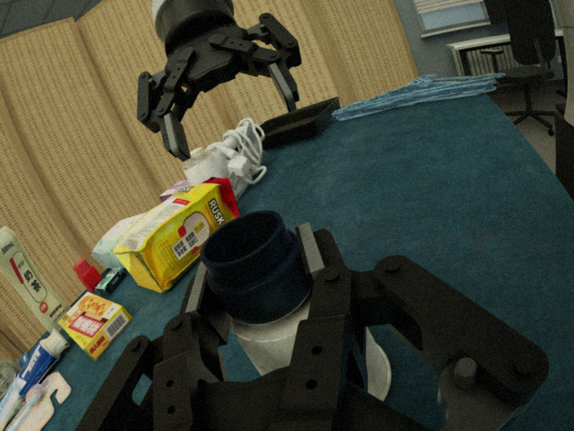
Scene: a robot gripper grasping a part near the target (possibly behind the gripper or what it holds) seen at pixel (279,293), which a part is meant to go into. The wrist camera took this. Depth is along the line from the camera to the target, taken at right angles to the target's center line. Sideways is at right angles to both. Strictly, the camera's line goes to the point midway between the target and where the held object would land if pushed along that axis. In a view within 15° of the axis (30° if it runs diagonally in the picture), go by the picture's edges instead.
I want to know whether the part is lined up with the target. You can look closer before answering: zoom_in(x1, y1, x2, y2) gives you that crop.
zoom_in(140, 190, 380, 430)
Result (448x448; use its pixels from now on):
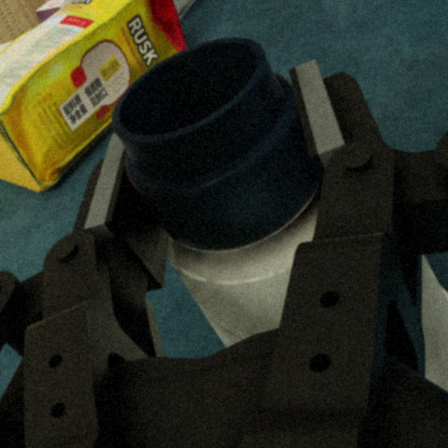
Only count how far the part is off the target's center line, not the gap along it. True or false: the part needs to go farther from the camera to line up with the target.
False
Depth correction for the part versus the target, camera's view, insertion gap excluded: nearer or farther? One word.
nearer
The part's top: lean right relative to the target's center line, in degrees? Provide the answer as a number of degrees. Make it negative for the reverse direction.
1
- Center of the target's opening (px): [260, 192]
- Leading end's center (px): [242, 187]
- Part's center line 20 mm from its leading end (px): [207, 124]
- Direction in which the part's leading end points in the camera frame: [0.36, 0.82, 0.44]
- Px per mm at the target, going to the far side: 2.6
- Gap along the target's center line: 1.9 mm
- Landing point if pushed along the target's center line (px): [245, 193]
